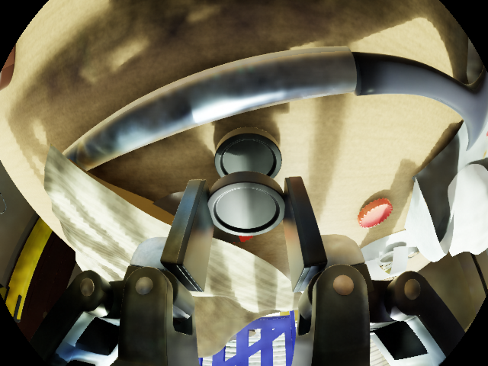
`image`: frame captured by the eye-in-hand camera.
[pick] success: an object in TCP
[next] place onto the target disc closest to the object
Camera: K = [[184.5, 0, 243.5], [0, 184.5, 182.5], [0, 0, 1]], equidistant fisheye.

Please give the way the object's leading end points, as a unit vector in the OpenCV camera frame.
[0.02, -0.62, 0.78]
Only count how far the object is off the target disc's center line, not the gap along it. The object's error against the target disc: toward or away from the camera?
Away
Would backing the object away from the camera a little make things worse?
Yes
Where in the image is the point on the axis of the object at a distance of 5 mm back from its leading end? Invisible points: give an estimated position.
[246, 210]
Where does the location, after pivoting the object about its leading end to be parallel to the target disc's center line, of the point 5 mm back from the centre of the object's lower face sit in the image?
[246, 210]
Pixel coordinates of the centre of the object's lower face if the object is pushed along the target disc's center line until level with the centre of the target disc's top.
[246, 174]
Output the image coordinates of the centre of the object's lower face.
[246, 201]
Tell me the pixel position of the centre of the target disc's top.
[248, 163]
